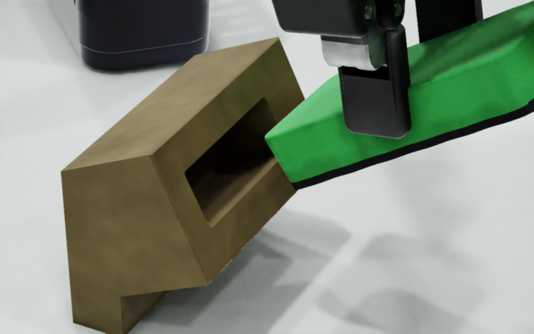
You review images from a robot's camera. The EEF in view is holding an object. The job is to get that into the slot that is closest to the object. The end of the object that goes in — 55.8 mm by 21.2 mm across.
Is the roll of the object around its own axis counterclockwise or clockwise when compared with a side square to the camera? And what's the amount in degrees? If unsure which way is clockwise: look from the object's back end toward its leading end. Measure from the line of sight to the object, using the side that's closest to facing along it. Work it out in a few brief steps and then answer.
Across its leading end, its midline runs from (295, 106) to (323, 159)
Square to the camera, that would run from (299, 104) to (319, 162)
So it's rolled about 15° counterclockwise
Answer: counterclockwise, 15°

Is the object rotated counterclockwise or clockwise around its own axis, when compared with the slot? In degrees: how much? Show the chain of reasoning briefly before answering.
Across its leading end, its midline runs from (295, 106) to (323, 159)
Matched to the slot, that would run from (294, 107) to (323, 159)
So it's rolled about 2° clockwise
Answer: clockwise, 2°

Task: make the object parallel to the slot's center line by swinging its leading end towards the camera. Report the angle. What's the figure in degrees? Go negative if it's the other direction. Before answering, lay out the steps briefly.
Leading end at (309, 133)
50 mm back along its center line: (423, 93)
If it were straight, that would be at (432, 110)
The difference has a component of 4.5 px towards the camera
At about 1.57 px/mm, that's 4.5 / 1.57 = 2.9 mm
Its back end leans asin(2.9 / 50) = 3° that way, so its leading end points away from the camera
Answer: 3

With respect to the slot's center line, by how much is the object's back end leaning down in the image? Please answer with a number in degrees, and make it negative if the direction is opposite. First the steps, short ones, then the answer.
Leading end at (309, 133)
50 mm back along its center line: (423, 93)
If it were straight, that would be at (432, 110)
The difference has a component of 18.4 px up in the image
At about 3.04 px/mm, that's 18.4 / 3.04 = 6.1 mm
Its back end leans asin(6.1 / 50) = 7° that way, so its leading end points down in the image
Answer: -7

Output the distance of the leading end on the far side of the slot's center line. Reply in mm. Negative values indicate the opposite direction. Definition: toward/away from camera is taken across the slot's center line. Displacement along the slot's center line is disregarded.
25.5

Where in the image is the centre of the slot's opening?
(238, 161)

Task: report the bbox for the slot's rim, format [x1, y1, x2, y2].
[183, 95, 288, 230]

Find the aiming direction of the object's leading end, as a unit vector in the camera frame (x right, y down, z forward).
[-0.74, 0.25, 0.63]

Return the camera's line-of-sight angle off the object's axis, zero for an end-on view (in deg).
53°

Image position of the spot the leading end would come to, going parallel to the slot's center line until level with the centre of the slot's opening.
(278, 138)
